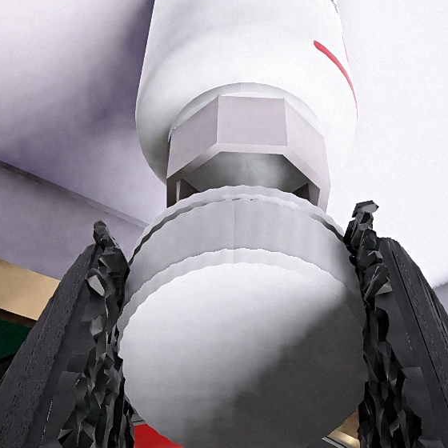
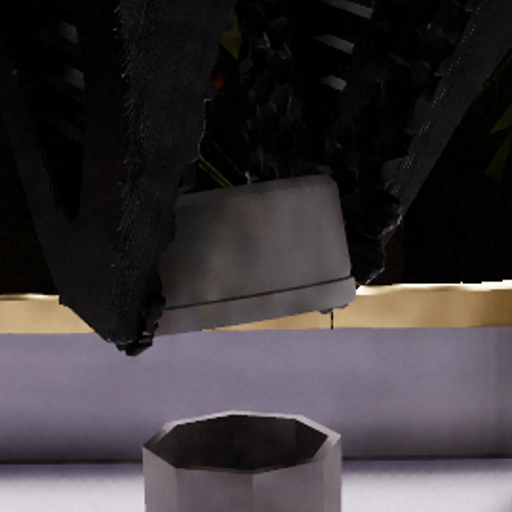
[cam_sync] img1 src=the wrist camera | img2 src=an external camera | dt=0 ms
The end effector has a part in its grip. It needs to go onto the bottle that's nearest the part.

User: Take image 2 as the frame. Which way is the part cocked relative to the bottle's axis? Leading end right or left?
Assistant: right
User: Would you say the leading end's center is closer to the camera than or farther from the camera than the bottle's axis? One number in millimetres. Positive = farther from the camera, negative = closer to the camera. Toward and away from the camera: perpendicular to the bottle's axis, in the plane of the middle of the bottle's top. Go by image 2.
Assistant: 0.1
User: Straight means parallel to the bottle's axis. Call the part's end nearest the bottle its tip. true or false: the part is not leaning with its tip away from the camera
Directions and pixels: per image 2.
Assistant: true
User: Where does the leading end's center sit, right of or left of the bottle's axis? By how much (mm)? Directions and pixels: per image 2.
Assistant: 0.6 mm left
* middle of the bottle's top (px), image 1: (246, 208)
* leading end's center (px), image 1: (243, 288)
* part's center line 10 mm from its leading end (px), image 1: (243, 337)
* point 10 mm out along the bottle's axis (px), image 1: (247, 258)
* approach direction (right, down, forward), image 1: [0.02, -0.66, 0.75]
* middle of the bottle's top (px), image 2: (241, 440)
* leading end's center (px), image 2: (233, 319)
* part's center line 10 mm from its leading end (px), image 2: (220, 237)
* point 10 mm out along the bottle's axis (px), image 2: (239, 363)
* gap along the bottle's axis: 15.5 mm
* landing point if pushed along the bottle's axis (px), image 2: (237, 440)
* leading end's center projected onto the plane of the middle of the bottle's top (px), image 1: (243, 206)
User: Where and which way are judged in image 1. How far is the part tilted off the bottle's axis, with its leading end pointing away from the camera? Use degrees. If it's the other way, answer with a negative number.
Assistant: 14
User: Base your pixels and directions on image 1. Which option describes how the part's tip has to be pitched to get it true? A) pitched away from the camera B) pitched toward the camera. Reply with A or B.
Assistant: B
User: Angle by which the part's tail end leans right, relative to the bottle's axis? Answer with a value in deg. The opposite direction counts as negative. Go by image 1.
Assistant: 0
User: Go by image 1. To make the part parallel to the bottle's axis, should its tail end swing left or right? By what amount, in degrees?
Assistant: 0°
